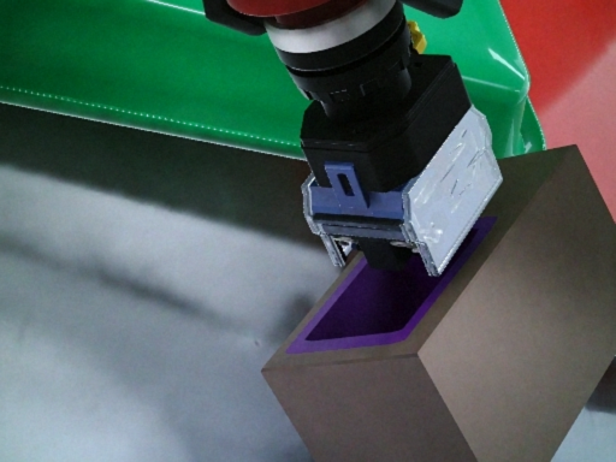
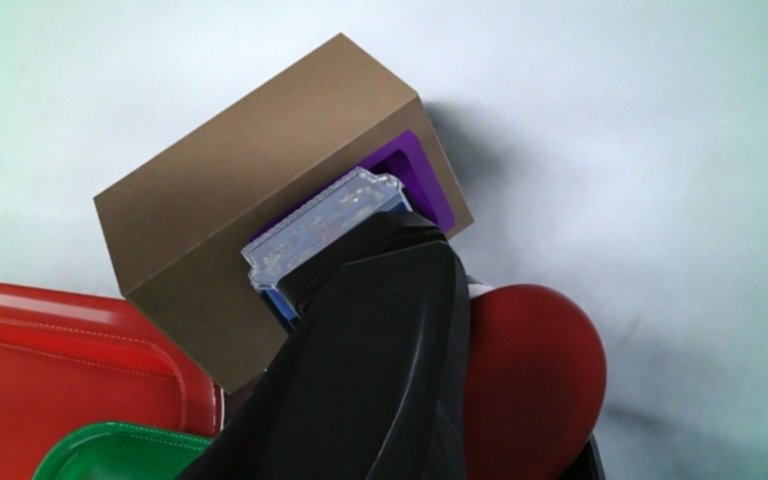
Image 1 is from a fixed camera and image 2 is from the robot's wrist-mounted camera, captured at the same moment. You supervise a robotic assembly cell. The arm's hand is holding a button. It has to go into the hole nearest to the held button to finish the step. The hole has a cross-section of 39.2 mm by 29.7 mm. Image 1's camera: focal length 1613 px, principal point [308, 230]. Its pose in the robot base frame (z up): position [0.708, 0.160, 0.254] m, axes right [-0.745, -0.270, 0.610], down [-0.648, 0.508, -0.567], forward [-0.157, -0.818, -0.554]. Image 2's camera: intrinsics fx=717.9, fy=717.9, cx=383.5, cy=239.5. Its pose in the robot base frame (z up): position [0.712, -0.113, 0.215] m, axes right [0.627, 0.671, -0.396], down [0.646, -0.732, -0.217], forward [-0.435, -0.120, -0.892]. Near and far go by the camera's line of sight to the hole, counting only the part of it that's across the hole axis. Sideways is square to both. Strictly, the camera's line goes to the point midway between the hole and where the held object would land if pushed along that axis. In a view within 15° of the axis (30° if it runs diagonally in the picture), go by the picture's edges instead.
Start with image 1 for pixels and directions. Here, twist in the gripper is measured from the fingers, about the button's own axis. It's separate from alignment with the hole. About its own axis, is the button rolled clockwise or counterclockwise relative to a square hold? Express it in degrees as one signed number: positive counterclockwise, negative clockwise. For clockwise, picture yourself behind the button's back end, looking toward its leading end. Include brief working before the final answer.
Across its leading end, its midline runs from [368, 219] to [472, 227]
Square in the fingers, that would run from [365, 224] to [475, 222]
So it's rolled about 7° clockwise
=> -7
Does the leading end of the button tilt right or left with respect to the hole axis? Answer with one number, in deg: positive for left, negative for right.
5
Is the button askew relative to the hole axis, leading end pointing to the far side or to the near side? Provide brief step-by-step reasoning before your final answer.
If it were straight, the button would be seen about 68° from end-on
It's seen about 55° from end-on
Its back end leans 68 - 55 = 13° to the near side, so its leading end points to the far side
=> far side
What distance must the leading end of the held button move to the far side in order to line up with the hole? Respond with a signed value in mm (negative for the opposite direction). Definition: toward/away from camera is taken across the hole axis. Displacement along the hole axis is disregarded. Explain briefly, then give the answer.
Image 1: leading end at [419, 223], hole at [393, 283]
Image 2: leading end at [330, 253], hole at [359, 231]
Let g be the gap along the axis, d the offset away from image 1's camera, and s the offset to the right in image 1
s ≈ 11.9 mm
In image 1 it looks 9.0 mm out along the axis: 0.92 g + 0.4 d - 0.01 s = 9.0
In image 2 it looks -8.5 mm across the axis (right is positive): -0.79 d - 0.62 s = -8.5
Solving: g = 9.3 mm, d = 1.4 mm
=> -1.4
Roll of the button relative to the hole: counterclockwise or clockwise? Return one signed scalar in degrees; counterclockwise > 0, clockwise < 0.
-2
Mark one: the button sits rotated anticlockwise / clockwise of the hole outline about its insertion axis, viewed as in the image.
clockwise
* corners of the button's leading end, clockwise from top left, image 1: [401, 173], [504, 179], [439, 277], [333, 267]
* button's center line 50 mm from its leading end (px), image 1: [343, 41]
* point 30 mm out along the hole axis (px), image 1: [331, 174]
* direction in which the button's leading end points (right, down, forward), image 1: [0.35, 0.75, 0.55]
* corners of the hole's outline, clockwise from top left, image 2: [265, 238], [401, 145], [441, 225], [320, 310]
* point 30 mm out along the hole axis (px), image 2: [415, 300]
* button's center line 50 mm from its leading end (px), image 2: [435, 346]
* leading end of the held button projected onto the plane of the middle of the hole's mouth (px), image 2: [315, 232]
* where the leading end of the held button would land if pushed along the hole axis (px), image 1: [437, 256]
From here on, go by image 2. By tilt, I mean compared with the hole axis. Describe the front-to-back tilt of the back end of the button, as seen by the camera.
Leaning toward the camera
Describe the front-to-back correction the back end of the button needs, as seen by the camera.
Leaning away from the camera
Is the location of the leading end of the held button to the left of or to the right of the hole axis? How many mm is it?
left, 8.8 mm
